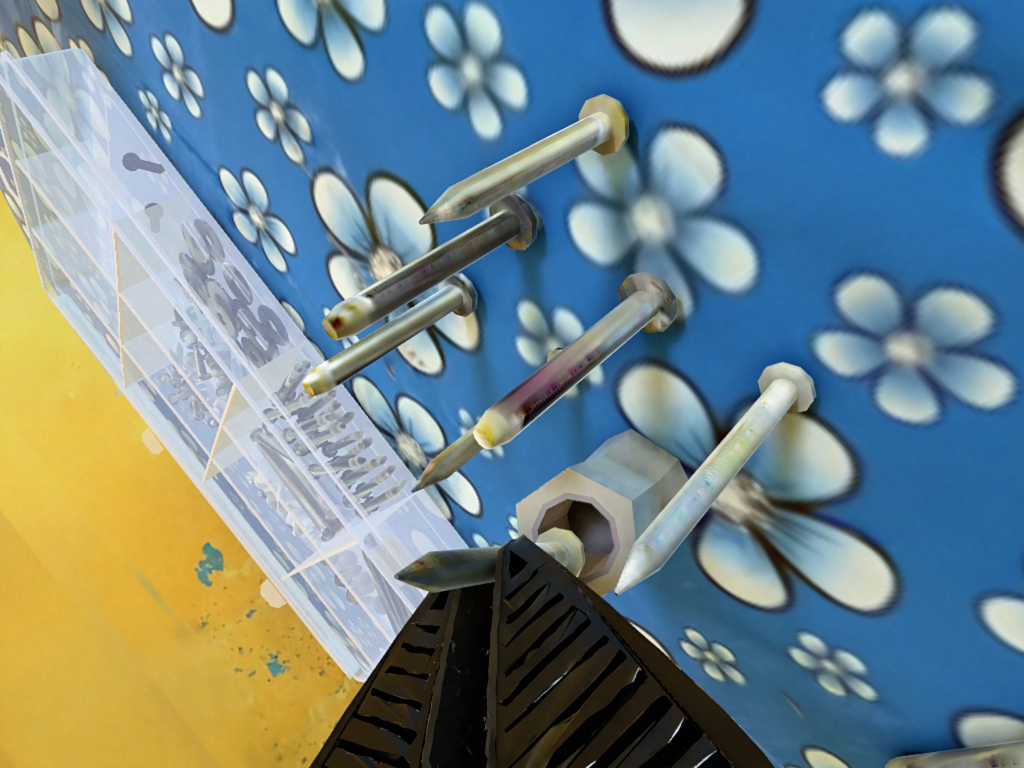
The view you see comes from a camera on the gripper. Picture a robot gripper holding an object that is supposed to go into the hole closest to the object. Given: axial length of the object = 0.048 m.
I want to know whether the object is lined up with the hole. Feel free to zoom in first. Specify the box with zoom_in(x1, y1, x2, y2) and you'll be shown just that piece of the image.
zoom_in(460, 430, 680, 650)
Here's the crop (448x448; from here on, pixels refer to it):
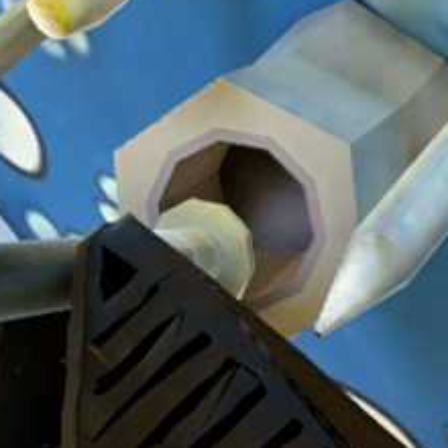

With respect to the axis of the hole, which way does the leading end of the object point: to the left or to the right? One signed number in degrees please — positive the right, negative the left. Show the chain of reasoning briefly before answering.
Leading end at [210, 254]
30 mm back along its center line: [38, 276]
If it were straight, that would be at [74, 357]
The difference has a component of 38.4 px to the left
At about 14.69 px/mm, that's 38.4 / 14.69 = 2.6 mm
Its rear end leans asin(2.6 / 30) = 5° that way, so its leading end points to the right
So: 5

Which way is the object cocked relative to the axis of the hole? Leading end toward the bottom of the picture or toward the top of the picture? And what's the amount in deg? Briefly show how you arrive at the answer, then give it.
Leading end at [210, 254]
30 mm back along its center line: [38, 276]
If it were straight, that would be at [74, 357]
The difference has a component of 74.5 px toward the top of the picture
At about 15.96 px/mm, that's 74.5 / 15.96 = 4.7 mm
Its rear end leans asin(4.7 / 30) = 9° that way, so its leading end points toward the bottom of the picture
So: down, 9 deg

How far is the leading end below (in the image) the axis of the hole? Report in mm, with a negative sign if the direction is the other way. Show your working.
Leading end at [210, 254], hole at [234, 220]
Gap along the axis ≈ 1.3 mm
Pushed straight in, it lands at [214, 251]
Its miss has a component of 32.6 px toward the bottom of the picture
Scale that way ≈ 12.0 px/mm
Offset = 32.6 / 12.0 = 2.7 mm
So: 2.7
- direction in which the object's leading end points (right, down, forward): [0.43, 0.18, 0.88]
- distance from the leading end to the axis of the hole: 3.2 mm
